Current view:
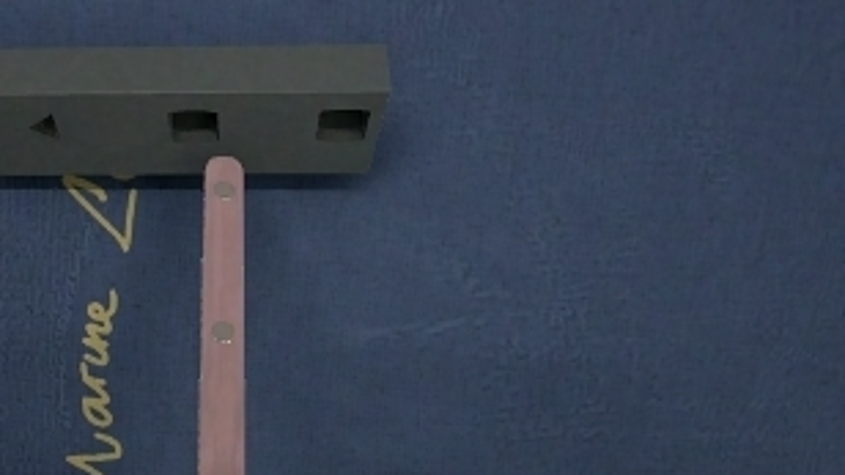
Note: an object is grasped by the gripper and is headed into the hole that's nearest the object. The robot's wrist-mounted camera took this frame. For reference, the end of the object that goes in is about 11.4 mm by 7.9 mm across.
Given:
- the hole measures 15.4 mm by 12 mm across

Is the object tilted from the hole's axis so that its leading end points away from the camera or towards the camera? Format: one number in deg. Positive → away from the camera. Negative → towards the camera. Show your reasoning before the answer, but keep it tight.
If it were straight, the object would be seen about 45° from end-on
It's seen about 47° from end-on
Its tail end leans 47 - 45 = 2° away from the camera, so its leading end points towards the camera
Answer: -2

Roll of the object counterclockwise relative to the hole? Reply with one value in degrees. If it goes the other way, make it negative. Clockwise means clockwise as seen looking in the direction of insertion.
-7
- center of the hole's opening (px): [193, 127]
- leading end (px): [223, 164]
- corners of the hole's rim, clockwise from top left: [167, 110], [217, 110], [219, 142], [171, 142]
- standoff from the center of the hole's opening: 14.3 mm
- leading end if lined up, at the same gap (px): [192, 162]
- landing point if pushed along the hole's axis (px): [224, 128]
